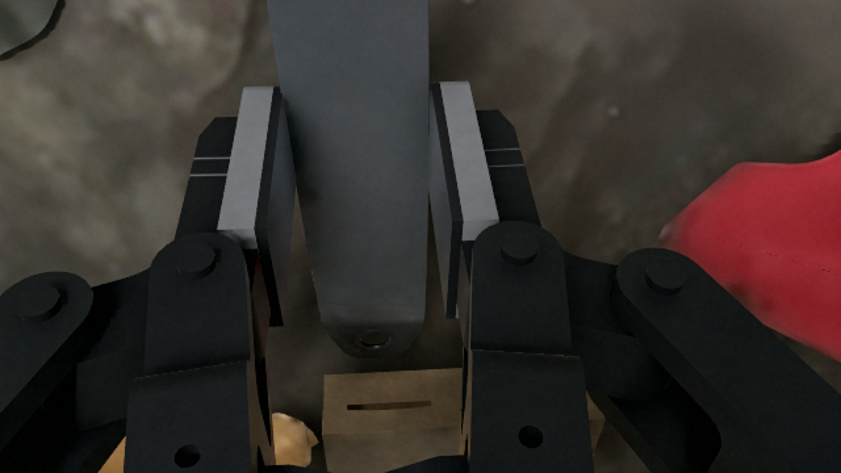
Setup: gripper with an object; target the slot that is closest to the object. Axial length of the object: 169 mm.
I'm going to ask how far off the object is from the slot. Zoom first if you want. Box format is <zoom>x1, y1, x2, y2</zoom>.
<zoom>140, 53, 560, 473</zoom>
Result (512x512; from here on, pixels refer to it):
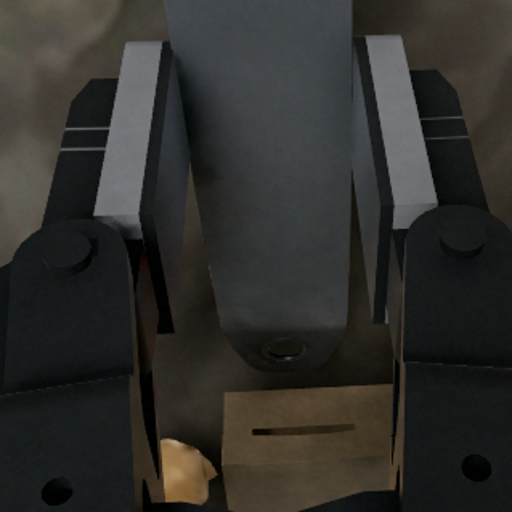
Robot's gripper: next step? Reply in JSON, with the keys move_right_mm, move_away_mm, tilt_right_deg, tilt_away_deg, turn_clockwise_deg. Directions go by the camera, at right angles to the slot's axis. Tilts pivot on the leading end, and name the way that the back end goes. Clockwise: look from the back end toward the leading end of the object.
{"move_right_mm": 3.0, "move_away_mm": -12.3, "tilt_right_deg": 1, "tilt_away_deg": 9, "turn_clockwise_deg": 0}
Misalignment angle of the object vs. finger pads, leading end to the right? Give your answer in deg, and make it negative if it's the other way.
1
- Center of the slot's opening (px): x=303, y=430
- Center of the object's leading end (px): x=288, y=371
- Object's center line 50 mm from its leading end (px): x=278, y=245
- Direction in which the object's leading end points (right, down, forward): [-0.01, 0.59, 0.81]
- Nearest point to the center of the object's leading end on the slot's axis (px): x=303, y=417
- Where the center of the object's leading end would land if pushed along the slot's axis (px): x=288, y=384
